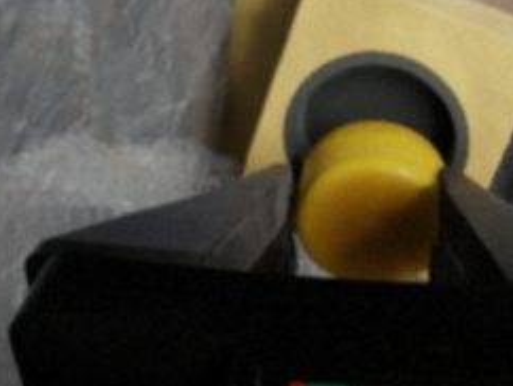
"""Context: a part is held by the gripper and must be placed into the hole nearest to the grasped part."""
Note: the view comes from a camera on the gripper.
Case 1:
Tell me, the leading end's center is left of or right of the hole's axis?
Right
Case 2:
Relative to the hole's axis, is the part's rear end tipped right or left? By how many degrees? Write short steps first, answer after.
Leading end at (374, 184)
10 mm back along its center line: (373, 211)
If it were straight, that would be at (369, 206)
The difference has a component of 5.1 px right
At about 5.11 px/mm, that's 5.1 / 5.11 = 1.0 mm
Its rear end leans asin(1.0 / 10) = 6° that way, so its leading end points left
So: Right, 6°
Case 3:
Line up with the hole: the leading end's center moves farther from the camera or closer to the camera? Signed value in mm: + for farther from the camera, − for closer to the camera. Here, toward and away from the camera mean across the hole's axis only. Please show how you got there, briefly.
Leading end at (374, 184), hole at (375, 141)
Gap along the axis ≈ 3.1 mm
Pushed straight in, it lands at (375, 178)
Its miss has a component of 36.3 px farther from the camera
Scale that way ≈ 4.37 px/mm
Offset = 36.3 / 4.37 = 8.3 mm
So: -8.3
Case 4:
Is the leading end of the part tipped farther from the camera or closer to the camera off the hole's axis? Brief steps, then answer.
Leading end at (374, 184)
10 mm back along its center line: (373, 211)
If it were straight, that would be at (369, 206)
The difference has a component of 4.5 px farther from the camera
At about 4.5 px/mm, that's 4.5 / 4.5 = 1.0 mm
Its rear end leans asin(1.0 / 10) = 6° that way, so its leading end points closer to the camera
So: Closer
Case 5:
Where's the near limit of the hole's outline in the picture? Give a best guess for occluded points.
(393, 66)
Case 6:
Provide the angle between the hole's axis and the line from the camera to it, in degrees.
22°
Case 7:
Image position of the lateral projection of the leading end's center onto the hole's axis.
(373, 147)
